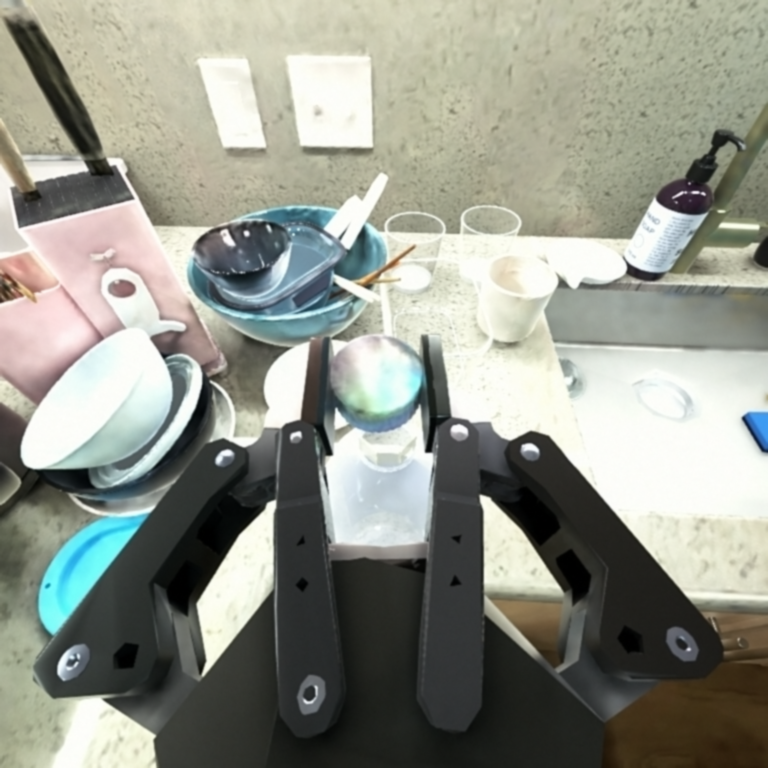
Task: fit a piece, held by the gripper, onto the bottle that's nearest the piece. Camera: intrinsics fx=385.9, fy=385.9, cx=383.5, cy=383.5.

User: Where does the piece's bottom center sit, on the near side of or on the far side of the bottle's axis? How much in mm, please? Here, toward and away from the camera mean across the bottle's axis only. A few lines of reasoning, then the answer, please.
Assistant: Bottom at [377, 392], bottle at [387, 426]
Gap along the axis ≈ 34.2 mm
Pushed straight on, it lands at [378, 438]
Its miss has a component of 11.8 px to the near side
Scale that way ≈ 1.89 px/mm
Offset = 11.8 / 1.89 = 6.2 mm
Final answer: 6.2 mm to the near side
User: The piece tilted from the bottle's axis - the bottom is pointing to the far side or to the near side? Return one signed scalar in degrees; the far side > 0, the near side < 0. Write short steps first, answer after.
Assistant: If it were straight, the piece would be seen about 37° from end-on
It's seen about 29° from end-on
Its top leans 37 - 29 = 8° to the near side, so its bottom points to the far side
Final answer: 8
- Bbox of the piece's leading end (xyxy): [333, 355, 421, 433]
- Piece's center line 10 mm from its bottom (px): [377, 378]
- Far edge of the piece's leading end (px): [377, 355]
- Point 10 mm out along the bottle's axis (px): [387, 414]
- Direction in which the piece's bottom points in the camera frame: [-0.01, 0.50, 0.87]
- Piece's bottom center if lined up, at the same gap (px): [387, 379]
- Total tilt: 9°
